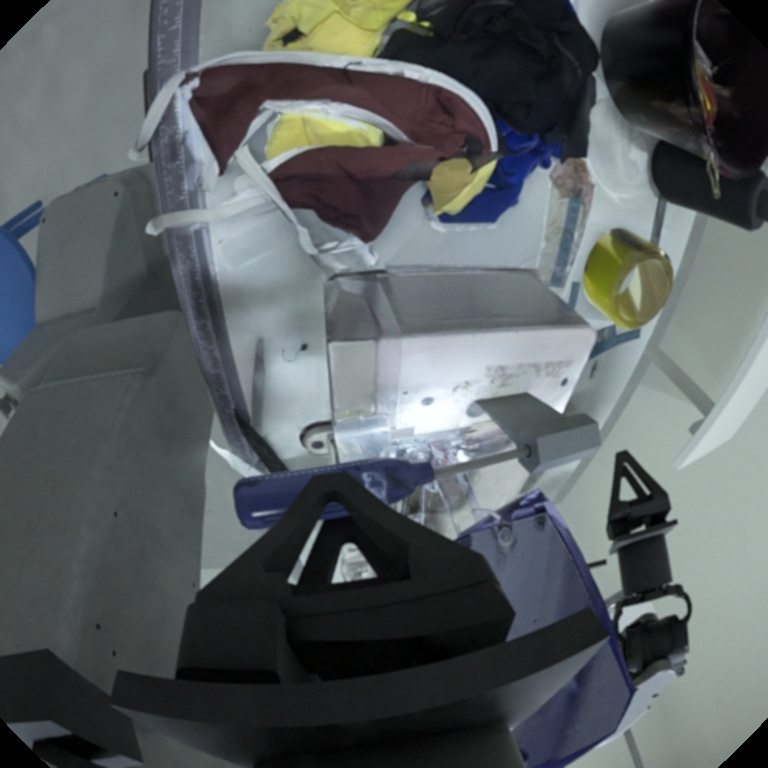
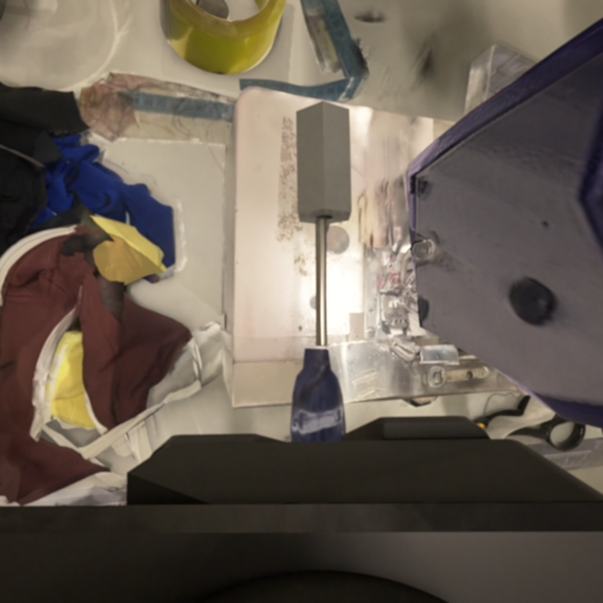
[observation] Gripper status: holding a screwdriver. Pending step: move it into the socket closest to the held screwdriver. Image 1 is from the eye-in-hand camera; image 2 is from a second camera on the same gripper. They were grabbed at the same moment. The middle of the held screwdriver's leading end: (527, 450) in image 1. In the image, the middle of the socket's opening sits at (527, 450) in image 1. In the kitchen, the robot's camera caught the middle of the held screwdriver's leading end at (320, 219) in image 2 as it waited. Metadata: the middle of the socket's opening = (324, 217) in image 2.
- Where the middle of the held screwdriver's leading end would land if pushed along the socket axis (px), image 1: (529, 449)
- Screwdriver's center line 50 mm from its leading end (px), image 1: (435, 474)
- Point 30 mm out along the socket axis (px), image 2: (325, 288)
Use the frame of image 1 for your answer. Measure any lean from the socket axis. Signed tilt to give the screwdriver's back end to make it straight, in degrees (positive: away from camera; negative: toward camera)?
+2.4°
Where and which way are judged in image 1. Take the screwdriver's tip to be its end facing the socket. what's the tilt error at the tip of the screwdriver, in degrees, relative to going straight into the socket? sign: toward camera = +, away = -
-2.4°
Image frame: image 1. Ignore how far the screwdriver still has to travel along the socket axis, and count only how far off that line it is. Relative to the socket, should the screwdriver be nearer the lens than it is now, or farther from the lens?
Farther
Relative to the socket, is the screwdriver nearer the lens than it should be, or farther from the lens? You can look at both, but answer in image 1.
Nearer
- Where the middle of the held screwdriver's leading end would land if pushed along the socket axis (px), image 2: (320, 216)
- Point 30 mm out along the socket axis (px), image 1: (474, 462)
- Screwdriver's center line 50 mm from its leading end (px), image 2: (322, 340)
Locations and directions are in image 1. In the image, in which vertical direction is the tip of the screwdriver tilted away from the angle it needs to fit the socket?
Up
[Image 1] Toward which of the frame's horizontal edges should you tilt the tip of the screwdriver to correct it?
Toward the bottom edge
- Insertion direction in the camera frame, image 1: [0.98, -0.12, 0.18]
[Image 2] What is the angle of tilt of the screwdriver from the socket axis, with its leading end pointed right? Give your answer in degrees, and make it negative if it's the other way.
0.1
